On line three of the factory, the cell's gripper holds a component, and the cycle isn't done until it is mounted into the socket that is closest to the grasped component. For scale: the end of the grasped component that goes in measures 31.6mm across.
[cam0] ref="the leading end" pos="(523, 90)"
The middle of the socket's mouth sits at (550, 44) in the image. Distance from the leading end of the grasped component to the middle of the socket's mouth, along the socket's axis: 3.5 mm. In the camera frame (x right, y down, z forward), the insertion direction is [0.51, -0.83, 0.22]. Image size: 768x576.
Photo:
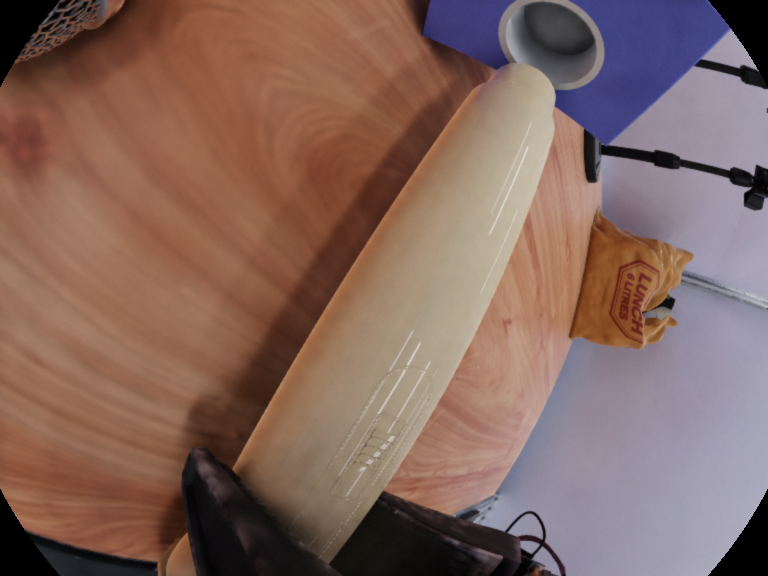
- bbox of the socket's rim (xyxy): [505, 1, 596, 83]
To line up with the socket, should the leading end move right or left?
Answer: right
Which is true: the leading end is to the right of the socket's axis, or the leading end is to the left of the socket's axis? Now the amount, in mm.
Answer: left, 1 mm
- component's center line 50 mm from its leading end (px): (480, 177)
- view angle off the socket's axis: 21°
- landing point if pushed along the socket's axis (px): (525, 86)
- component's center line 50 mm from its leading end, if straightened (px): (480, 171)
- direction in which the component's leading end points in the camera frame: [0.50, -0.85, 0.17]
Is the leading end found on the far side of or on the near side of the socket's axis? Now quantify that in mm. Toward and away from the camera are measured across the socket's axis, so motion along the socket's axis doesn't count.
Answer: far side, 22 mm
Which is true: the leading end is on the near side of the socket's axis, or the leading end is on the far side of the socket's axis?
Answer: far side
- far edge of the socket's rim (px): (534, 76)
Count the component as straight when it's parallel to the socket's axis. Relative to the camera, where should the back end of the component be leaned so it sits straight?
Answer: Toward the camera
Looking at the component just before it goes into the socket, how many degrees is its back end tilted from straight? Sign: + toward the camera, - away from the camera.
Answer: -3°
